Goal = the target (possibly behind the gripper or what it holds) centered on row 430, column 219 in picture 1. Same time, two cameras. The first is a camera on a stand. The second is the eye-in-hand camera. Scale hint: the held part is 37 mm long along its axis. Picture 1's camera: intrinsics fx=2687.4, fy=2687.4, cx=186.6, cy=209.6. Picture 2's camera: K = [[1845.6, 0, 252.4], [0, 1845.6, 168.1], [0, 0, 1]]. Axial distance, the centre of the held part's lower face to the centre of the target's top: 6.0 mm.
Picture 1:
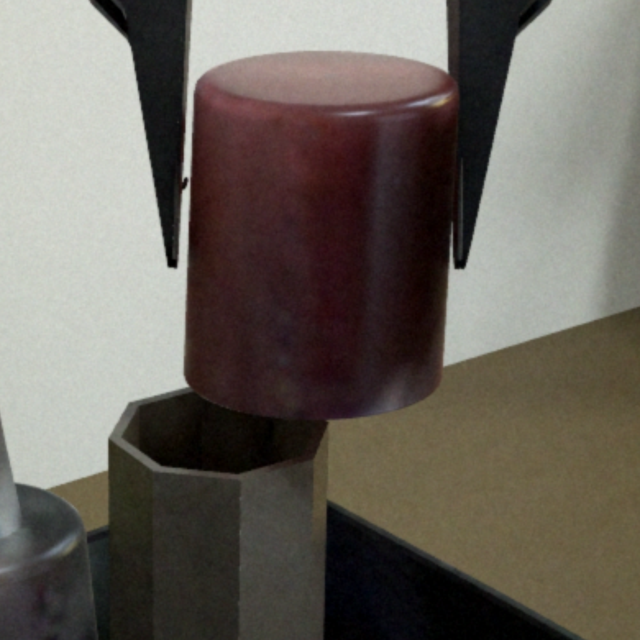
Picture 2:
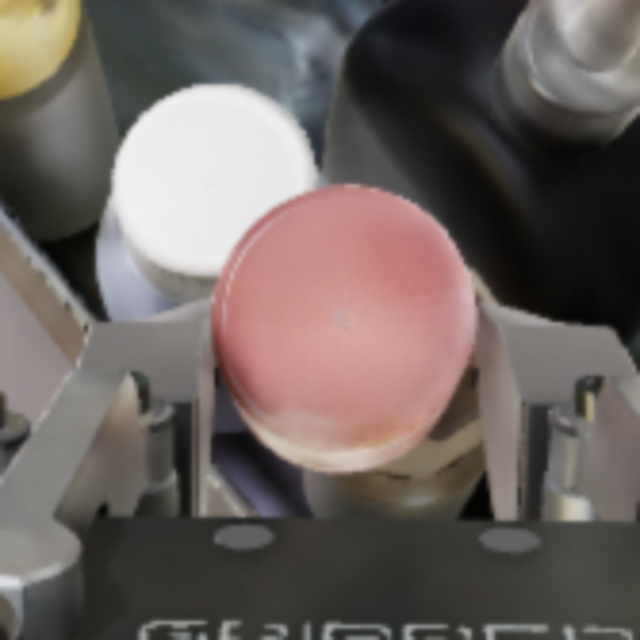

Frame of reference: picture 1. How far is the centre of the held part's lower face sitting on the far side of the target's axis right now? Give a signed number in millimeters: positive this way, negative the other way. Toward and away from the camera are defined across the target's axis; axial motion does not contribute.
3
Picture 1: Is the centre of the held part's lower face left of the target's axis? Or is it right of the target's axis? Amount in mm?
11 mm right
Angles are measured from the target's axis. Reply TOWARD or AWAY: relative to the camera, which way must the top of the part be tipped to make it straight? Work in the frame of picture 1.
TOWARD
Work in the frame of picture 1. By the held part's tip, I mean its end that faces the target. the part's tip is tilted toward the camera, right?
yes
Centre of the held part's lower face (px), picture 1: (313, 376)
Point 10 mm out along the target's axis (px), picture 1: (219, 353)
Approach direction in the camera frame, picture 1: [0.00, 0.93, 0.36]
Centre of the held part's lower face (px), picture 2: (341, 355)
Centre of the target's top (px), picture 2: (421, 346)
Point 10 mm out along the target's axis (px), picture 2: (426, 329)
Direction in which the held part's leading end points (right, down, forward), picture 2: [0.02, 0.23, 0.97]
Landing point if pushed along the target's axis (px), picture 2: (340, 364)
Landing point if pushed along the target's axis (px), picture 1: (311, 422)
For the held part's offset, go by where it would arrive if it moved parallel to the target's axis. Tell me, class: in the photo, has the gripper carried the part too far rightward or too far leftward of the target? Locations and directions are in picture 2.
It has carried it too far leftward.
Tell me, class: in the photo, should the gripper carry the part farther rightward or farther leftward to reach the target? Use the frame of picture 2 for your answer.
It should carry it farther rightward.
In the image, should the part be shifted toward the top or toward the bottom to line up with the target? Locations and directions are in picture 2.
Toward the top
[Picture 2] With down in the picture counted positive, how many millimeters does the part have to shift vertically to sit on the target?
-3 mm
